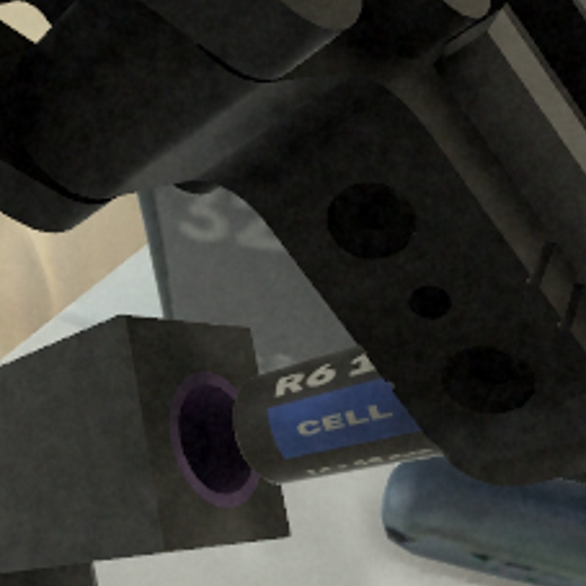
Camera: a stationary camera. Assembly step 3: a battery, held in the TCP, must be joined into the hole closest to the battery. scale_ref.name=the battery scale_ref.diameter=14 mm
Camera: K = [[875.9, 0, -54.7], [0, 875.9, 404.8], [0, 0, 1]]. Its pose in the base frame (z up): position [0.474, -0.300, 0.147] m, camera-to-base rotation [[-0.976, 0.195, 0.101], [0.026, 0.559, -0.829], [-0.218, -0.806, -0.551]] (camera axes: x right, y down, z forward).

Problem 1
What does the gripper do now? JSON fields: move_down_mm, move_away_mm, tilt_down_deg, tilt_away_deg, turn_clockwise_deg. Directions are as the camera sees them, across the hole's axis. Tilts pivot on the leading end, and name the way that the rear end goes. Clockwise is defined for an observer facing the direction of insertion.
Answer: {"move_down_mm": -0.5, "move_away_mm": -0.4, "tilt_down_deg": 0, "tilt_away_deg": 0, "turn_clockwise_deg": 0}

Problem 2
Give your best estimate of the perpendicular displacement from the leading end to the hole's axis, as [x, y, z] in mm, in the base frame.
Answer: [0.3, -0.1, 0.5]

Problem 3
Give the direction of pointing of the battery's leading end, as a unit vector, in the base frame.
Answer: [0.68, -0.54, -0.50]
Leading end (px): [265, 430]
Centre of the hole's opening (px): [217, 438]
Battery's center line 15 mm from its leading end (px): [378, 403]
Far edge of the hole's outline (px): [250, 430]
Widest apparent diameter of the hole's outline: 113 px
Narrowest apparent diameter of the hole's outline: 70 px
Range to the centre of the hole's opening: 12.2 cm
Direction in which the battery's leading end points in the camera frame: [-0.56, 0.23, 0.79]
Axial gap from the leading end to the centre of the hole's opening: 0.0072 m
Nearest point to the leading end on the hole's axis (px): [263, 427]
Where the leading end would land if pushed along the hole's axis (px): [219, 441]
